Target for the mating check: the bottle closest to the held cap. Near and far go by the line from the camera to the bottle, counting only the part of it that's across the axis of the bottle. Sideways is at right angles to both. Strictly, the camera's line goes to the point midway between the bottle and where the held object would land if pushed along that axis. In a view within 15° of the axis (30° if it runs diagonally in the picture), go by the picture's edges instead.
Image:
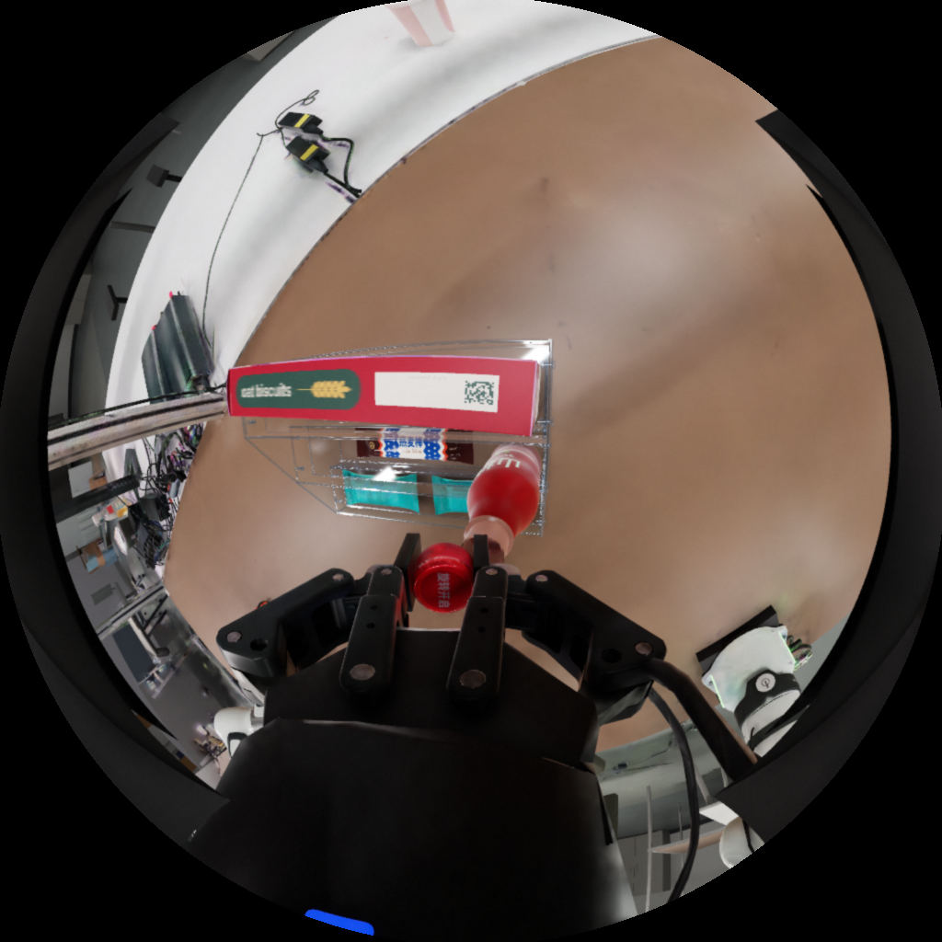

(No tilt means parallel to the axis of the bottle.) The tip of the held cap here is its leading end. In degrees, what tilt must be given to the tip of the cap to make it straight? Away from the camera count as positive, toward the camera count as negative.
-9°

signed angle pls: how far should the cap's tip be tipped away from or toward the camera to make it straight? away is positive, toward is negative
-9°

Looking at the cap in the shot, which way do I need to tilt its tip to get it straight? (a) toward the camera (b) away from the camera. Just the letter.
a

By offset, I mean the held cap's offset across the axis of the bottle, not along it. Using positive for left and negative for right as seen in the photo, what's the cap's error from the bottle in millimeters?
+13 mm

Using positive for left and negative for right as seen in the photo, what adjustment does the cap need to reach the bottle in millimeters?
-13 mm

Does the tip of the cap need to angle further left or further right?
Further right
